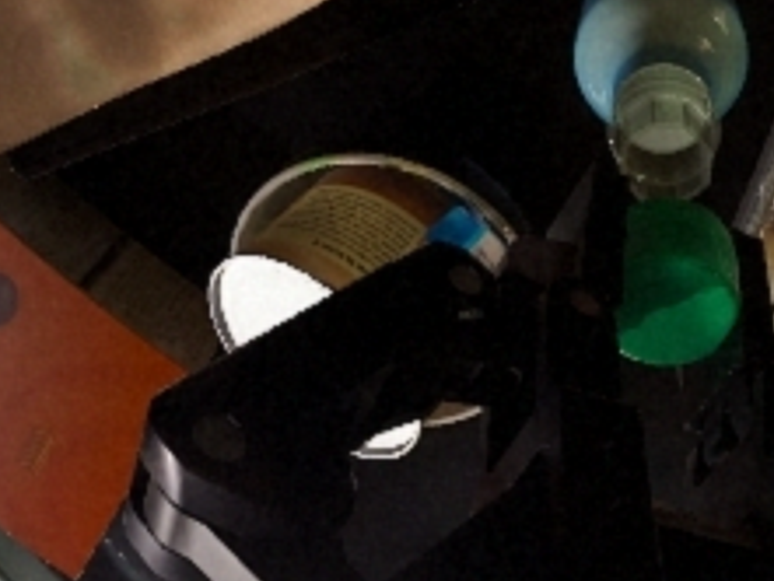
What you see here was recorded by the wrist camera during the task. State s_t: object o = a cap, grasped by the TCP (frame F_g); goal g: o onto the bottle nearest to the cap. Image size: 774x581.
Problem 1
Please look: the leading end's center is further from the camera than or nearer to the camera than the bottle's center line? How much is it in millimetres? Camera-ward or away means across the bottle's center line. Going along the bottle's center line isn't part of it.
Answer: 4.1 mm further
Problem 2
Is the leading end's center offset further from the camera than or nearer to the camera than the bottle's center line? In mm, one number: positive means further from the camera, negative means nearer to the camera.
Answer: 4.1
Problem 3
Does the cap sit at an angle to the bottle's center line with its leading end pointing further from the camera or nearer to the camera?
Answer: nearer
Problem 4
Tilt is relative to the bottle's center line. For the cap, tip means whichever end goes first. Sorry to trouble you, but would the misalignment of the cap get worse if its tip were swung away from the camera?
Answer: No
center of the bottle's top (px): (665, 165)
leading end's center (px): (665, 253)
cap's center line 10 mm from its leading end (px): (666, 285)
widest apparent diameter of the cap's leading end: 135 px
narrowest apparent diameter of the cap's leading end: 108 px
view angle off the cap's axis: 35 degrees
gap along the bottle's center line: 29.4 mm
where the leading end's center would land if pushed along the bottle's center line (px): (662, 182)
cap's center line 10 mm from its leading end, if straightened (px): (666, 281)
